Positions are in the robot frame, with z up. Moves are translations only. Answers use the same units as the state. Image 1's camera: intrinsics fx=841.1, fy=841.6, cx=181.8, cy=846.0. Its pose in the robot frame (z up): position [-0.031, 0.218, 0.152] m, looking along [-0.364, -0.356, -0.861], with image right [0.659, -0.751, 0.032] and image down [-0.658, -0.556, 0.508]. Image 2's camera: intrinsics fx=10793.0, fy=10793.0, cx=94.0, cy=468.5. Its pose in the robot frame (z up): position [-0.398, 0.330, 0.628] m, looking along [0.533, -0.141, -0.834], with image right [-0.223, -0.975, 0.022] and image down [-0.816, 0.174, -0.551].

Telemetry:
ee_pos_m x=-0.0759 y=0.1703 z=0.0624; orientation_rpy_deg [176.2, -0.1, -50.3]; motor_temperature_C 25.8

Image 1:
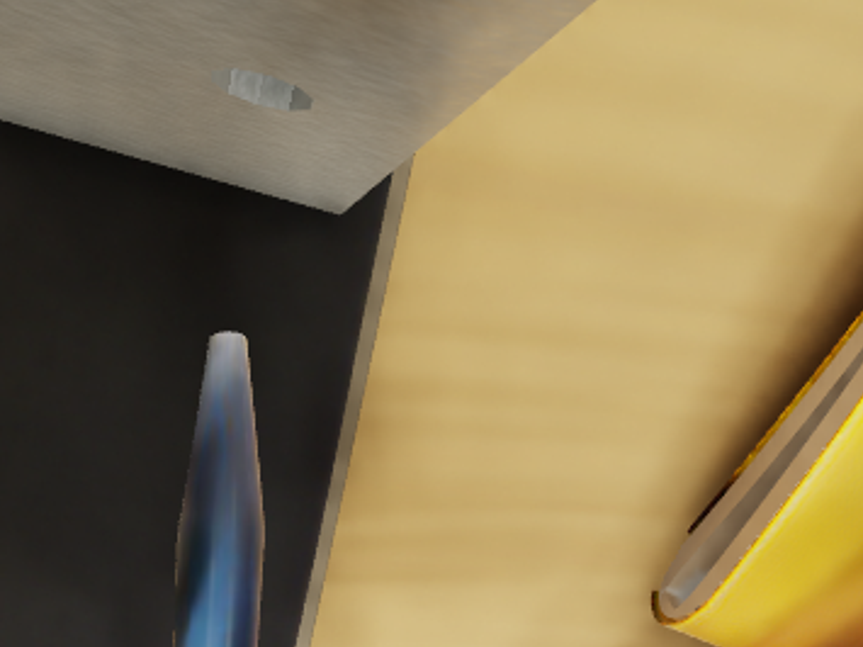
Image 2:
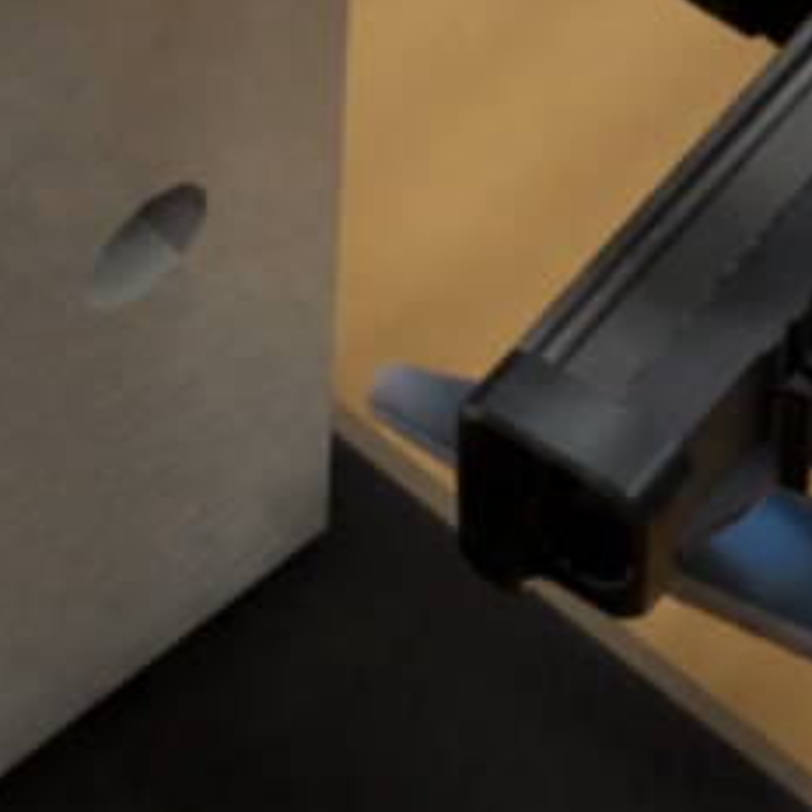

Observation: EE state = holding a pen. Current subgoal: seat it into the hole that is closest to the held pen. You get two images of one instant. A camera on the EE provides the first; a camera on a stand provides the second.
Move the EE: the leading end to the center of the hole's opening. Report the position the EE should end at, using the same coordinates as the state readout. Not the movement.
x=-0.0577 y=0.1818 z=0.0565
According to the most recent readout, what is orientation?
[176.2, -0.1, -50.3]
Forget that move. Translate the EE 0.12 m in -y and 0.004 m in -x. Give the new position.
x=-0.0799 y=0.0503 z=0.0624
